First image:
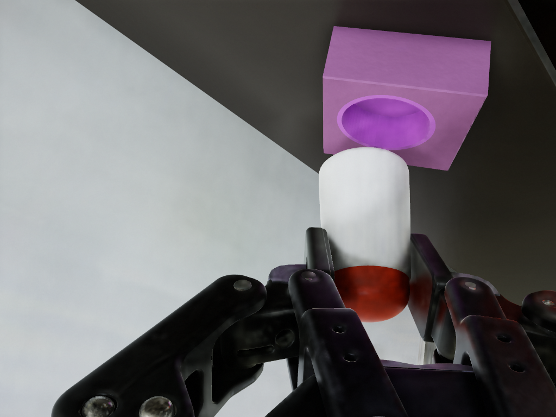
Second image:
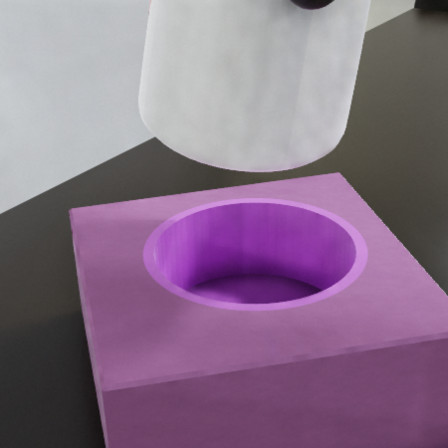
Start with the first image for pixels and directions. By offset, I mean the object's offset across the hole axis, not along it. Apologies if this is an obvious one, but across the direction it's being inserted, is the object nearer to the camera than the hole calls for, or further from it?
further
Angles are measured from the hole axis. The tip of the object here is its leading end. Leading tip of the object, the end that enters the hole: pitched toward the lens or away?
Away
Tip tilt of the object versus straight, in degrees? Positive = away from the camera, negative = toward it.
+6°
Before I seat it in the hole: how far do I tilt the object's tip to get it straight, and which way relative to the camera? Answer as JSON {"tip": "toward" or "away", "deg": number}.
{"tip": "toward", "deg": 6}
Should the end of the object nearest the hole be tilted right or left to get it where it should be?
right
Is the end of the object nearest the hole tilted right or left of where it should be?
left
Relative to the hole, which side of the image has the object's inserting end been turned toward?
Left
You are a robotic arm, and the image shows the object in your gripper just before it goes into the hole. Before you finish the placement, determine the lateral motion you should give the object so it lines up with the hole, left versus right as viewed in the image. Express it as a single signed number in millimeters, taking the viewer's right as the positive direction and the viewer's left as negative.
+5.7 mm
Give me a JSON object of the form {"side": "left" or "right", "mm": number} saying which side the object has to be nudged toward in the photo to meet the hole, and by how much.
{"side": "right", "mm": 5.7}
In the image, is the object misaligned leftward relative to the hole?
Yes
